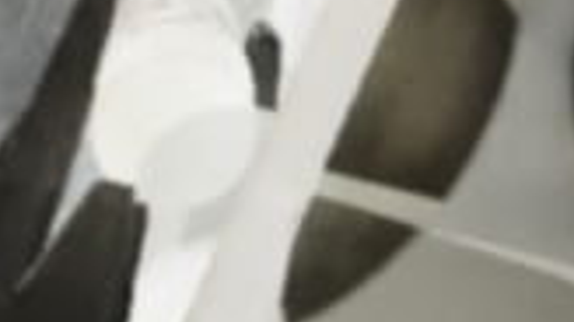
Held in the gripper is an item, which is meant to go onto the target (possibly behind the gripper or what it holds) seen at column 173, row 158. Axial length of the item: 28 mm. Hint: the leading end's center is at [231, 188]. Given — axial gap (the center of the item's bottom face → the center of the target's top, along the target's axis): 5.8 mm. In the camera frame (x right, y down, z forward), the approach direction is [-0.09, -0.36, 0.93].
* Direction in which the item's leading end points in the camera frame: [-0.09, -0.42, 0.90]
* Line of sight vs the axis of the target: 28 degrees
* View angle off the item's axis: 33 degrees
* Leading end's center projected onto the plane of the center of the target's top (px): [231, 167]
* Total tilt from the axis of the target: 4 degrees
